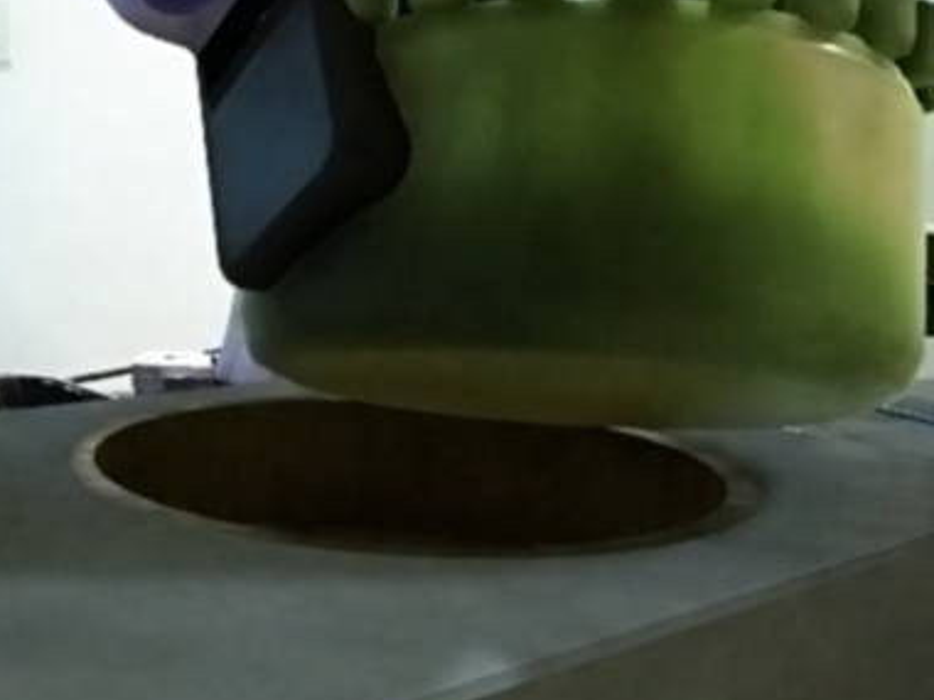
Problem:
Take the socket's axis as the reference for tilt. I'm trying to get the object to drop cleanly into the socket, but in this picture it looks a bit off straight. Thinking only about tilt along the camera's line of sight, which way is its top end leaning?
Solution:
Away from the camera
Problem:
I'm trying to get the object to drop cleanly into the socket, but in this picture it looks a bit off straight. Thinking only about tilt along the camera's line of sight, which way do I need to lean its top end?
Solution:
Toward the camera
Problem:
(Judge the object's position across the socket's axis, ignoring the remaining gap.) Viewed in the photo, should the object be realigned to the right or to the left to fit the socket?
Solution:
Left
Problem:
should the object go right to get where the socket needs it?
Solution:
no
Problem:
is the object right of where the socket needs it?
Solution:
yes
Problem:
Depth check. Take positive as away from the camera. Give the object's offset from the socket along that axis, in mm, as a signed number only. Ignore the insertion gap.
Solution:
-3.5
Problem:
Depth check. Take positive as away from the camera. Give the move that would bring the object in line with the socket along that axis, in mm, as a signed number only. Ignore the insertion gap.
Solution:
+3.5
